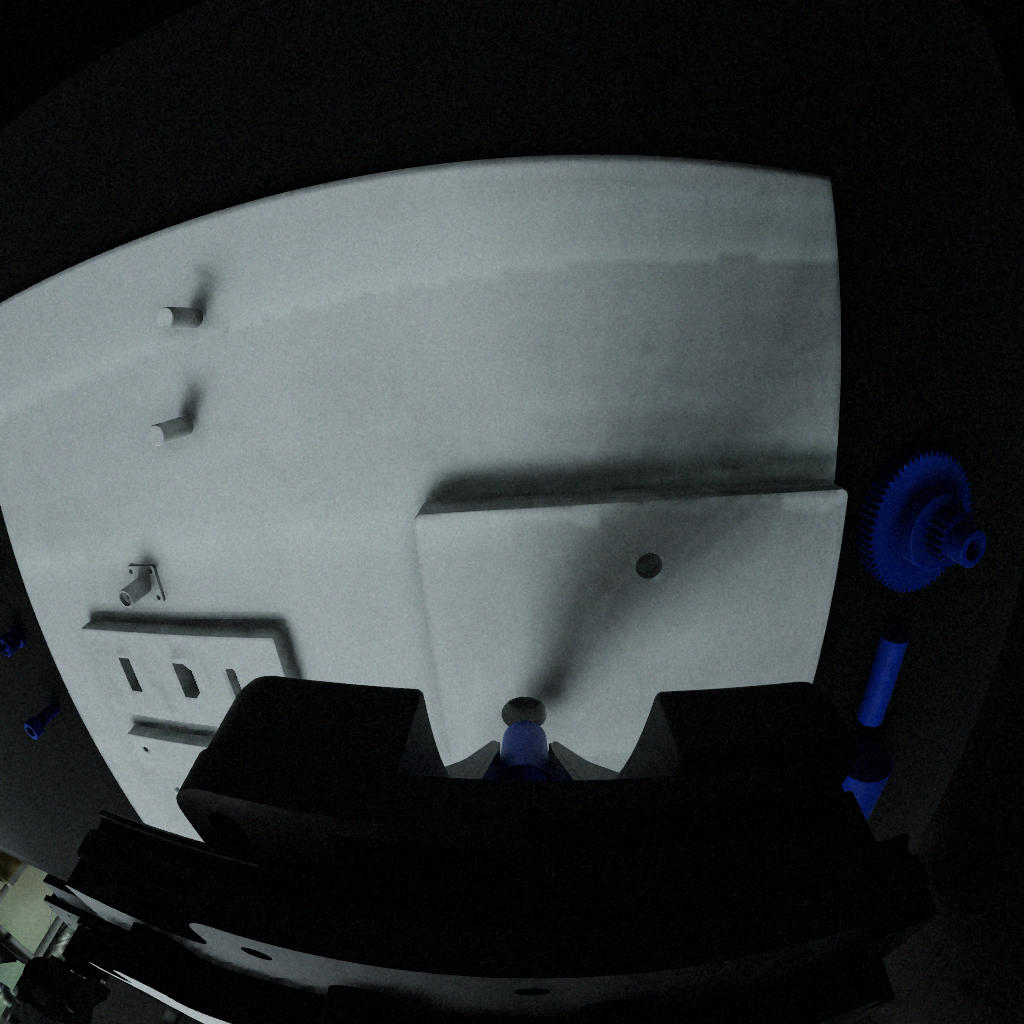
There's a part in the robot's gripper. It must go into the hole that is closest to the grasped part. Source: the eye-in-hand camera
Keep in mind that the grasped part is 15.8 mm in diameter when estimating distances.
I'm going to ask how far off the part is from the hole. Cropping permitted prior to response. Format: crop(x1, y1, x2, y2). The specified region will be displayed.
crop(380, 630, 630, 880)
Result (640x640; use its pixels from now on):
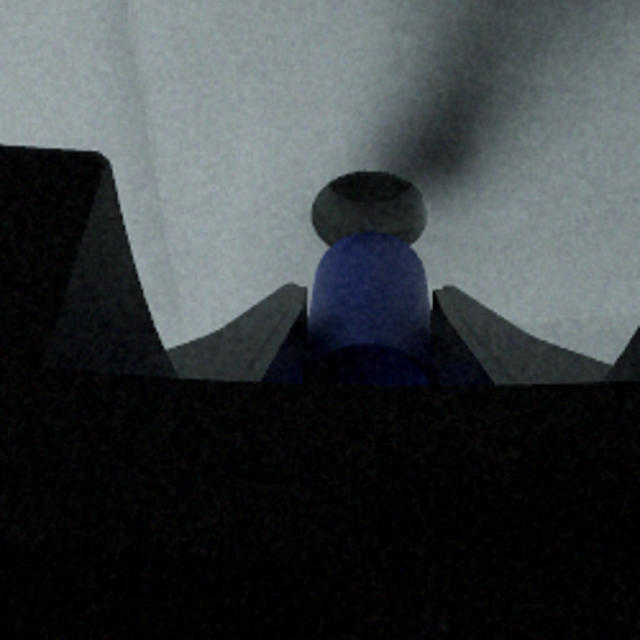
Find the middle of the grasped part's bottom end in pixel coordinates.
(370, 283)
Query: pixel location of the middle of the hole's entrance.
(369, 215)
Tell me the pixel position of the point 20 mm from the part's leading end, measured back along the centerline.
(369, 327)
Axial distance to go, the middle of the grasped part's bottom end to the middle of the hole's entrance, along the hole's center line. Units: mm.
12.3 mm
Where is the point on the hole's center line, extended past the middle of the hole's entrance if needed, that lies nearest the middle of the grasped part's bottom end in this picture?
(370, 271)
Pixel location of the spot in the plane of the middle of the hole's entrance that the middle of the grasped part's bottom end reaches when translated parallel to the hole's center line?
(370, 227)
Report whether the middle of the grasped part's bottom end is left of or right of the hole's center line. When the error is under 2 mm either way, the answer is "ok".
ok
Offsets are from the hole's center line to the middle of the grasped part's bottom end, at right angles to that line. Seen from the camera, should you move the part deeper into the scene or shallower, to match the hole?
Shallower
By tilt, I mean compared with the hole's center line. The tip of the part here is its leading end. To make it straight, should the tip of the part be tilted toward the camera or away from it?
The tip should be tilted 26° toward the camera.
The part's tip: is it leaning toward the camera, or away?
away
